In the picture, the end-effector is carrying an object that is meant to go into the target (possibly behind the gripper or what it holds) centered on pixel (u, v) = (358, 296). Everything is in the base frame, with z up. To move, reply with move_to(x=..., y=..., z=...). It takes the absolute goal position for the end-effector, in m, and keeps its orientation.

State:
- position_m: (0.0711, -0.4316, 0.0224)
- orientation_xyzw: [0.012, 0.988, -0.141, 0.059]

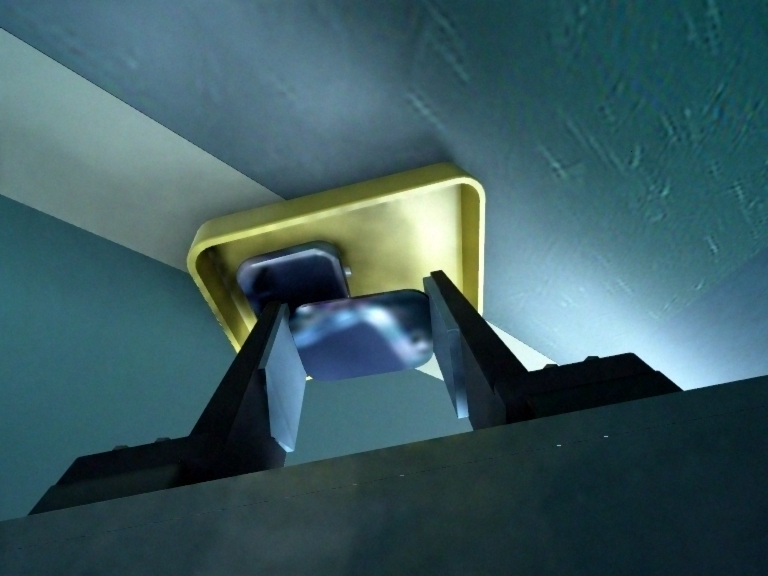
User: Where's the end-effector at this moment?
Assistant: (0.0711, -0.4316, 0.0224)
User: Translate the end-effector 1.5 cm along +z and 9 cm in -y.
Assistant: move_to(x=0.0711, y=-0.5216, z=0.0374)
